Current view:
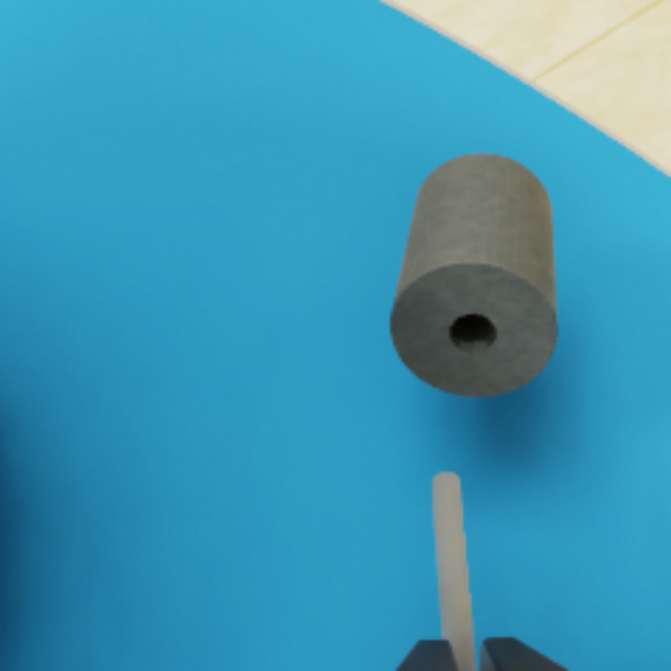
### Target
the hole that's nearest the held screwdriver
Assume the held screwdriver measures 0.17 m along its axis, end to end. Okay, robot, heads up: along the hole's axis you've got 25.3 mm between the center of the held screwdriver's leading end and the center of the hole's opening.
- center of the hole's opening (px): (473, 333)
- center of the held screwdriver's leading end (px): (444, 478)
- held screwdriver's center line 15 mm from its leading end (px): (452, 566)
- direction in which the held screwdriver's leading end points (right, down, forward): [-0.04, -0.84, 0.54]
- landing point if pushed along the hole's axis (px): (456, 372)
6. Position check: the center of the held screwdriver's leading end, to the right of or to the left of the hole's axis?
left
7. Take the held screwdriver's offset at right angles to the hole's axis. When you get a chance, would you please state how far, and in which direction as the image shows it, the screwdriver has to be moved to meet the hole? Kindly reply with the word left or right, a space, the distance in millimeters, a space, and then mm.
right 2.1 mm
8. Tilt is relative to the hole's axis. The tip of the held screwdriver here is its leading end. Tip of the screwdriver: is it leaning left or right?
Left.
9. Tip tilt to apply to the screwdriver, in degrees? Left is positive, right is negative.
-9.1°
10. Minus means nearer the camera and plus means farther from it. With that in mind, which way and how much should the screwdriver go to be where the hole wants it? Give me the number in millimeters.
-8.4 mm
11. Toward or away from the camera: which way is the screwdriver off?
Away from the camera
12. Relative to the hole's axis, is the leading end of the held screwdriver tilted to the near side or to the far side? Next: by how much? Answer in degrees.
10.1° to the near side
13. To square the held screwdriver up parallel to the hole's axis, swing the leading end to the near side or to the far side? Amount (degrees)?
10.1° to the far side
